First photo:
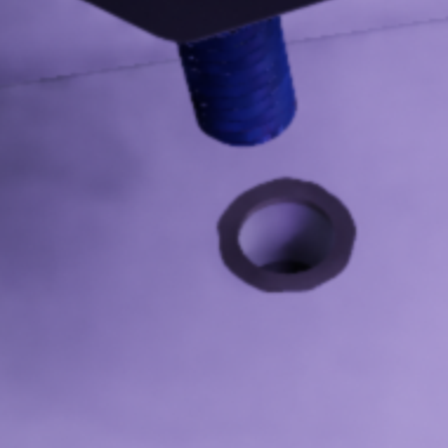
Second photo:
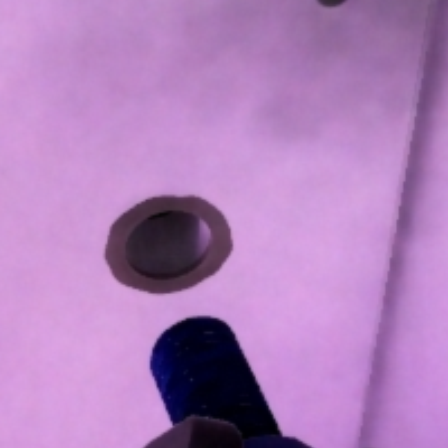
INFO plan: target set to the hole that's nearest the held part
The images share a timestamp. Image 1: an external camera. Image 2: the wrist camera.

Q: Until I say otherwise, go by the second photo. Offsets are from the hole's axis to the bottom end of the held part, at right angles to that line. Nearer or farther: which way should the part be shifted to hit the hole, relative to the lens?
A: Farther
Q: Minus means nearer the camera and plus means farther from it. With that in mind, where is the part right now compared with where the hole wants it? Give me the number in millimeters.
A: -4 mm
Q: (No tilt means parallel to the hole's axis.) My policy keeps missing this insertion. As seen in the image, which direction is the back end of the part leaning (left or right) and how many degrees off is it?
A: Right, 4 degrees
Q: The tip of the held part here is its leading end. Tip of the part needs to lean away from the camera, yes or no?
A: No
